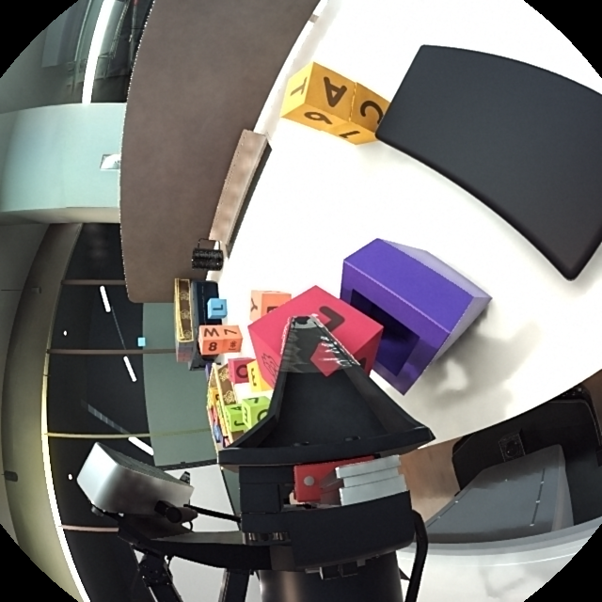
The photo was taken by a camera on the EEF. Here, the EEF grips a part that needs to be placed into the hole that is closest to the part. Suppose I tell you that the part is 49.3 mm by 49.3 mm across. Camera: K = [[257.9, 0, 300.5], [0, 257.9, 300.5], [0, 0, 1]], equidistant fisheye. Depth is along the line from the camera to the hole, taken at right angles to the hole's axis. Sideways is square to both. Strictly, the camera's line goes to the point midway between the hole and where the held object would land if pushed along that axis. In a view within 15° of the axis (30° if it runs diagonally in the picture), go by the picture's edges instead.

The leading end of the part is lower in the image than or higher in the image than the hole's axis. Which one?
Higher
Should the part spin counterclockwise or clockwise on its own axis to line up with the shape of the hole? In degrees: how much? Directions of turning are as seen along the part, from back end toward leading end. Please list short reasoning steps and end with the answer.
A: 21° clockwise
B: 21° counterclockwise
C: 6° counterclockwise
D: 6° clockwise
Across its leading end, its midline runs from (315, 313) to (376, 356)
Matched to the hole, that would run from (316, 311) to (375, 358)
So it's rolled about 6° counterclockwise
Final answer: D
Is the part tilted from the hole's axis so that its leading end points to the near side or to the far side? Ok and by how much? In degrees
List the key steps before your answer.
Leading end at (344, 333)
10 mm back along its center line: (332, 342)
If it were straight, that would be at (332, 343)
The difference has a component of 0.6 px to the near side
At about 0.71 px/mm, that's 0.6 / 0.71 = 0.8 mm
Its back end leans asin(0.8 / 10) = 5° that way, so its leading end points to the far side
Final answer: Far side, 5°
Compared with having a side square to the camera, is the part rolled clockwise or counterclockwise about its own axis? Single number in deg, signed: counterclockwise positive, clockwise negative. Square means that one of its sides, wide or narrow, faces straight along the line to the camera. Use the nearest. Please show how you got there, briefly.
Across its leading end, its midline runs from (315, 313) to (376, 356)
Square to the camera, that would run from (319, 302) to (368, 364)
So it's rolled about 28° counterclockwise
Final answer: 28
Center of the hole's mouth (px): (376, 336)
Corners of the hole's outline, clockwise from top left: (352, 288), (420, 337), (396, 377), (345, 334)
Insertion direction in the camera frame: [0.75, -0.51, 0.42]
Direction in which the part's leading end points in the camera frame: [0.74, -0.46, 0.48]
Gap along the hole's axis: 17.2 mm
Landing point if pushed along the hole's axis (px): (362, 318)
